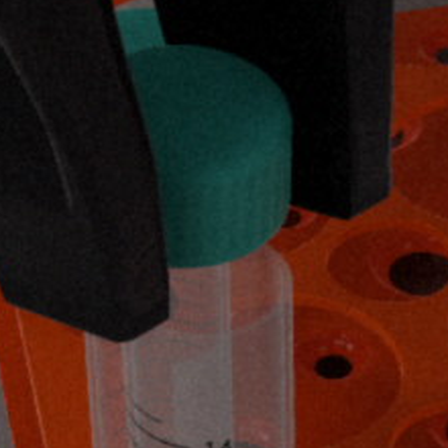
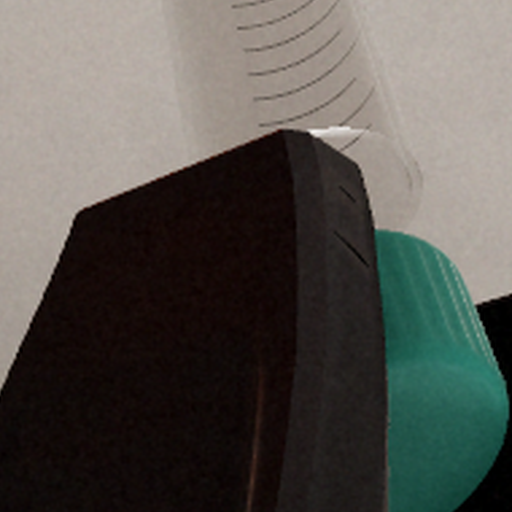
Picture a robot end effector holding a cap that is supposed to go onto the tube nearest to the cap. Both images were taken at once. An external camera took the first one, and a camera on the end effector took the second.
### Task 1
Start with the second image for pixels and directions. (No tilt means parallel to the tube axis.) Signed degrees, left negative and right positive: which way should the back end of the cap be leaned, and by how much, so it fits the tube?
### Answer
-5°

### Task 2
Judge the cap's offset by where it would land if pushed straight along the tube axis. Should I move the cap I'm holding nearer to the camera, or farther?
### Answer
I should move it nearer.

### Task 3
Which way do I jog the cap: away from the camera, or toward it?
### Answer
toward

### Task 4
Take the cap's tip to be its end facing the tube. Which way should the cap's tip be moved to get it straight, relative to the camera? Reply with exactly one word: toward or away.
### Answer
toward

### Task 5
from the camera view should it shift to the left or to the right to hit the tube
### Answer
to the right
